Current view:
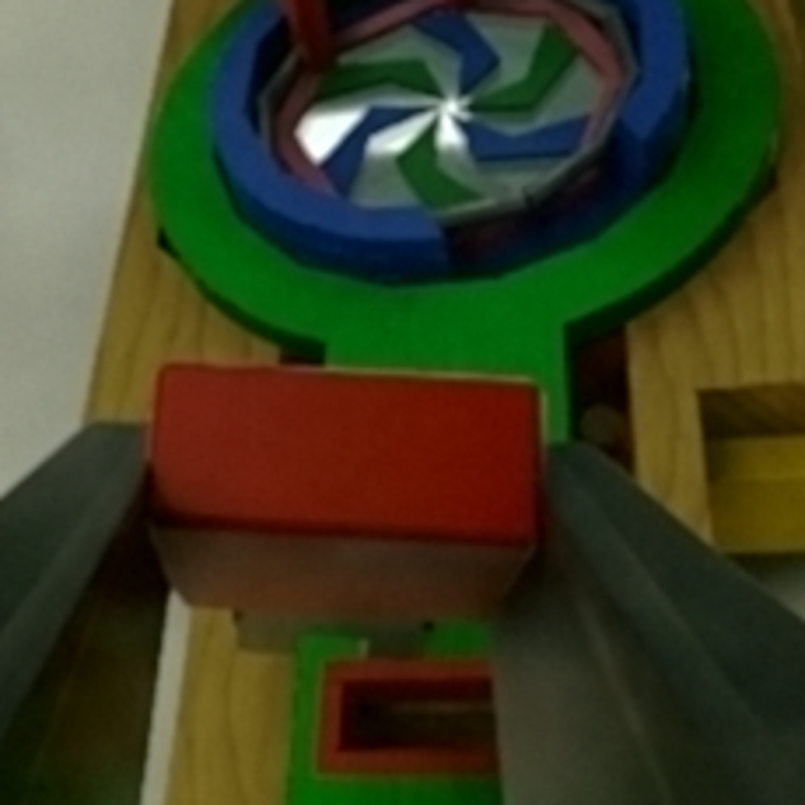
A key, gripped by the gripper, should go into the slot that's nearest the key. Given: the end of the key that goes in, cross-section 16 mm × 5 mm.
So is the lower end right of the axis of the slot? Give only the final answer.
no
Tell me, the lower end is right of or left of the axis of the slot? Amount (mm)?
6 mm left
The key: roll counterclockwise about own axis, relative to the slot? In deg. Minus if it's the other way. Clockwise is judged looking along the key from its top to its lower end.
0
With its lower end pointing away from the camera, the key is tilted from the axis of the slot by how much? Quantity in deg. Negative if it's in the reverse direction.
18
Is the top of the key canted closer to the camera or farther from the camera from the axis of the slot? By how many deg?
18° closer
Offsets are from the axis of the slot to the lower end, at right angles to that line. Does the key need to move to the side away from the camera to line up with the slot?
No
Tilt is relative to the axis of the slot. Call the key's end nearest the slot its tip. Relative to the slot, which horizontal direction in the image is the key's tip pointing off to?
Left
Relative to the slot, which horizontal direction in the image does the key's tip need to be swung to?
Right
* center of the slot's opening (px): (434, 715)
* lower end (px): (330, 638)
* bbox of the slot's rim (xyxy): [343, 681, 527, 748]
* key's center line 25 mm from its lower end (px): (336, 570)
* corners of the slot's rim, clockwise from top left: (347, 684), (526, 681), (527, 748), (343, 748)
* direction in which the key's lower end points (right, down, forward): [0.01, 0.38, 0.92]
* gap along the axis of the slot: 12 mm
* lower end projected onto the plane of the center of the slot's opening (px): (355, 690)
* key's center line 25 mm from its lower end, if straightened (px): (264, 497)
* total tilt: 19°
